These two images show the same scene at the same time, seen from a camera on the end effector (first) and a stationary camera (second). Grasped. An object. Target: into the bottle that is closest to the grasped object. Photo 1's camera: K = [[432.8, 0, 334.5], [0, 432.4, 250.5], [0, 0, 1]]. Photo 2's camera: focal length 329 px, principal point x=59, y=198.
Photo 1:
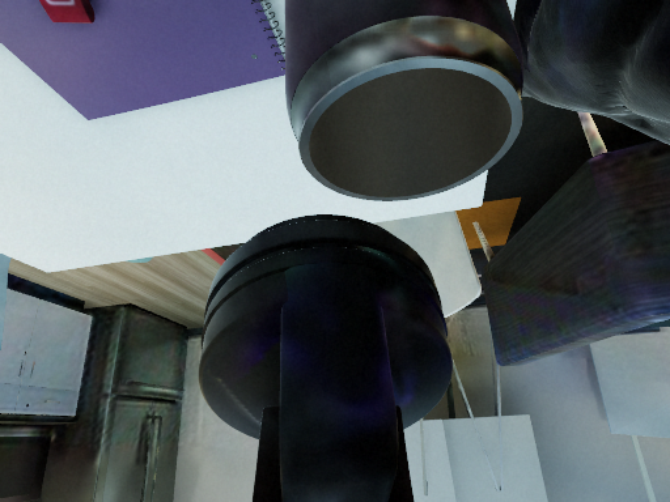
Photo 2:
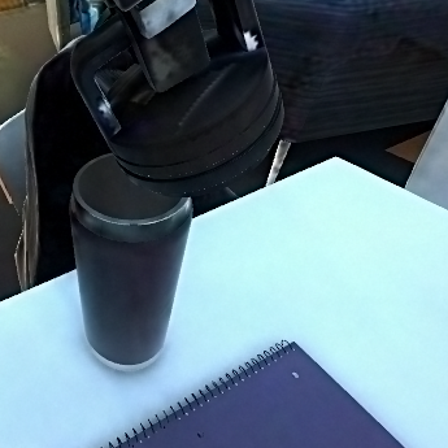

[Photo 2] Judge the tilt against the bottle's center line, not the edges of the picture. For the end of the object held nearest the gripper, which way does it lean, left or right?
left
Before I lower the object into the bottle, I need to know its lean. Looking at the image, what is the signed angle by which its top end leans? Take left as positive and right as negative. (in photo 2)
24°
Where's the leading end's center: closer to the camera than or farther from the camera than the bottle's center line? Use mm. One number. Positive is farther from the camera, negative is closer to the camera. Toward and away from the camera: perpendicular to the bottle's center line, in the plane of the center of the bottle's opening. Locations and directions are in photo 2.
-19.2
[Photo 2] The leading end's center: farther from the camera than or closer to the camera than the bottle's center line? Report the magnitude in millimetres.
19.2 mm closer
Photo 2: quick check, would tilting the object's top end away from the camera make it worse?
no
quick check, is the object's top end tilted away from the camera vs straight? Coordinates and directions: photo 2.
no
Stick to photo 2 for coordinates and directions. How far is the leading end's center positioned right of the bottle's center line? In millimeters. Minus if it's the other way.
34.4
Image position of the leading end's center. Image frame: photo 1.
x=323, y=294
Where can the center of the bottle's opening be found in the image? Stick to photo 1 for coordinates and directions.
x=407, y=145
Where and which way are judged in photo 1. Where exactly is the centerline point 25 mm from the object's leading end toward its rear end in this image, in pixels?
x=325, y=351
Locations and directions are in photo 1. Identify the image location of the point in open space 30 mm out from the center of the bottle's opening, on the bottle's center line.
x=418, y=220
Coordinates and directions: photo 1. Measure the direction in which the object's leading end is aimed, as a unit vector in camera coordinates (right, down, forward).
[-0.05, -0.63, 0.77]
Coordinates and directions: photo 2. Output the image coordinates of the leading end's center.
x=195, y=142
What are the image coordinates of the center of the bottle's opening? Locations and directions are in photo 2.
x=129, y=182
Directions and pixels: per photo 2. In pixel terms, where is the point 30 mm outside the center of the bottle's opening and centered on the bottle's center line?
x=131, y=145
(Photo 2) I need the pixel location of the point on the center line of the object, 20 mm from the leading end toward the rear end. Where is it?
x=183, y=113
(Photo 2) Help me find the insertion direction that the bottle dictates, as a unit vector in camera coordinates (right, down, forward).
[0.11, 0.74, 0.66]
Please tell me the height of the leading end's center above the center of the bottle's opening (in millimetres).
46.6
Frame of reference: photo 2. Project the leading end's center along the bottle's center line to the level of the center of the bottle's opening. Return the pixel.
x=183, y=207
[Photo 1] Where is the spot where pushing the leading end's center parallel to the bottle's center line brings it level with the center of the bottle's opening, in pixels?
x=318, y=184
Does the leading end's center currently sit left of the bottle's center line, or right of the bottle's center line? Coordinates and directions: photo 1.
left
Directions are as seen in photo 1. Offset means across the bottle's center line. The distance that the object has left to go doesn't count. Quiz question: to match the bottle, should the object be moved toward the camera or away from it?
Toward it
